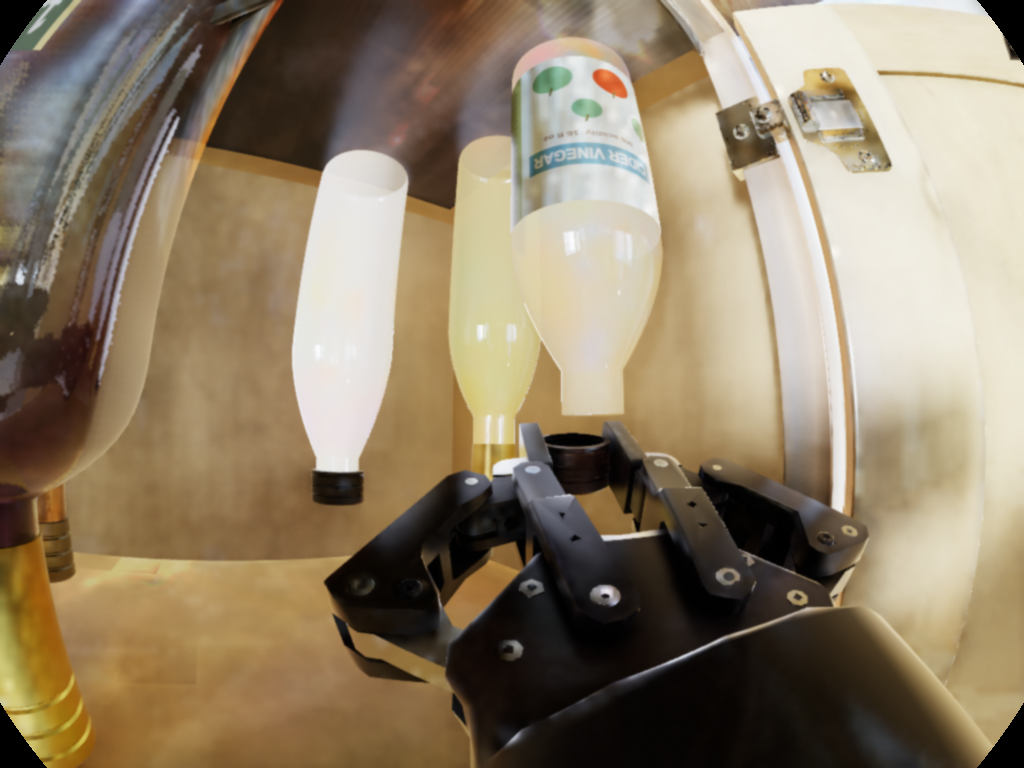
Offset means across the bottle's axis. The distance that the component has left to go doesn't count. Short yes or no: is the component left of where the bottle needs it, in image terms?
Yes

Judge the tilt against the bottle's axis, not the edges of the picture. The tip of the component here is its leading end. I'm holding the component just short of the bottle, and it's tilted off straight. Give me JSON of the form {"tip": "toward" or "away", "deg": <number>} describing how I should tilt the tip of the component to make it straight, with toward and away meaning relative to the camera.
{"tip": "away", "deg": 12}

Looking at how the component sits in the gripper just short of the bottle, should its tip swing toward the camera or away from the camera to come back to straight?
Its tip should swing 12° away from the camera.
